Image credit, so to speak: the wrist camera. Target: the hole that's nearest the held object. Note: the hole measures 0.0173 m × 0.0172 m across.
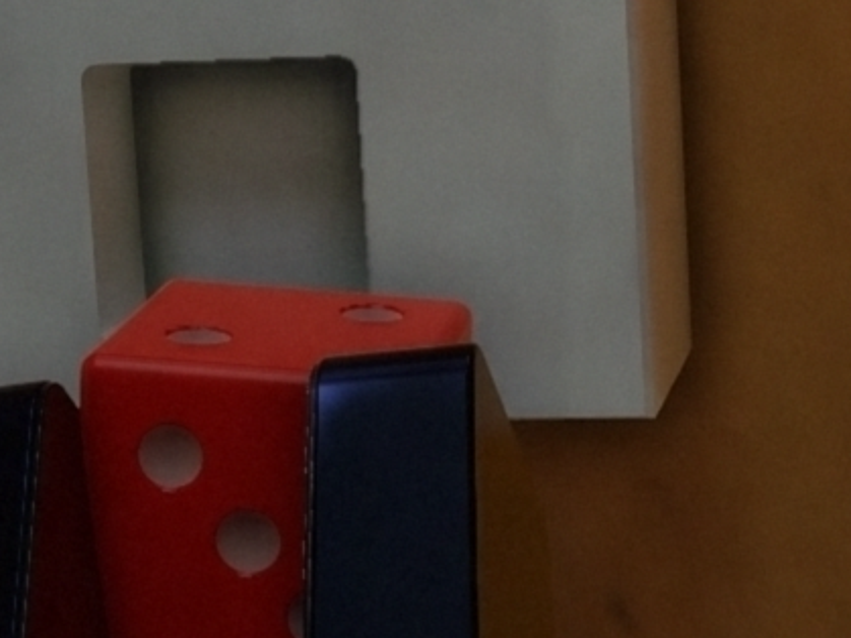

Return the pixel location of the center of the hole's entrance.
(225, 201)
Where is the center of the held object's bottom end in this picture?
(314, 438)
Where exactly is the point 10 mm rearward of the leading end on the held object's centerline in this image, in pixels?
(270, 500)
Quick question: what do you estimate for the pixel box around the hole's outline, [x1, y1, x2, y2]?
[79, 54, 372, 343]
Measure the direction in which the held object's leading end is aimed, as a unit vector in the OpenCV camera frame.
[0.13, -0.18, 0.98]
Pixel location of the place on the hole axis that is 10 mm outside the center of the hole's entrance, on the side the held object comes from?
(176, 228)
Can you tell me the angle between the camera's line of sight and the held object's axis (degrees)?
20.1
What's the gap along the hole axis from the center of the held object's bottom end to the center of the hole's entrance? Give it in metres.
0.029 m
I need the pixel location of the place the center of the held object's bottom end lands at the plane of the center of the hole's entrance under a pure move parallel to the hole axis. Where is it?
(433, 322)
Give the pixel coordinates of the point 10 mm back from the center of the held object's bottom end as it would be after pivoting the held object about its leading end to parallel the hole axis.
(260, 490)
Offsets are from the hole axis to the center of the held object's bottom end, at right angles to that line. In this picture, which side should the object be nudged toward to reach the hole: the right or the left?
It should be nudged toward the left.
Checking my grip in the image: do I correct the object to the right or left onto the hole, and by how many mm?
Left, 13 mm
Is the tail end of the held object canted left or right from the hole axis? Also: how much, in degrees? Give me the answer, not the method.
2.8° right
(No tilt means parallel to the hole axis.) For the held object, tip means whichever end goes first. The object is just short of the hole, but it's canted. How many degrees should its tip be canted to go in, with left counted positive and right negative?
-2.8°
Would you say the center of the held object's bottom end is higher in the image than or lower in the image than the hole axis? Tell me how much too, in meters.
0.007 m lower
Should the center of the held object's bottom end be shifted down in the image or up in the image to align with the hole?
Up
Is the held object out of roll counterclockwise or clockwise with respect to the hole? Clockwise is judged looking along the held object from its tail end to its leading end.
Clockwise
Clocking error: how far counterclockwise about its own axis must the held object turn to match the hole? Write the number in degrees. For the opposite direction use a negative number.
+6.2
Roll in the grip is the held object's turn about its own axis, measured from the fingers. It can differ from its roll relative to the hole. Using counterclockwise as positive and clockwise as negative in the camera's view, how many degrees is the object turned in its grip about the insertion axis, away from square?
-9.6°
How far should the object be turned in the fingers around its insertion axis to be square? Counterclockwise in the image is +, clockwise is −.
9.6°
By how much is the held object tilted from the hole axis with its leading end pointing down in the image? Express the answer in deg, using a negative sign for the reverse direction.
-2.5
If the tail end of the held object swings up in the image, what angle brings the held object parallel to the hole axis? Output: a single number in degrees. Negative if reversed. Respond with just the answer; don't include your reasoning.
+2.5
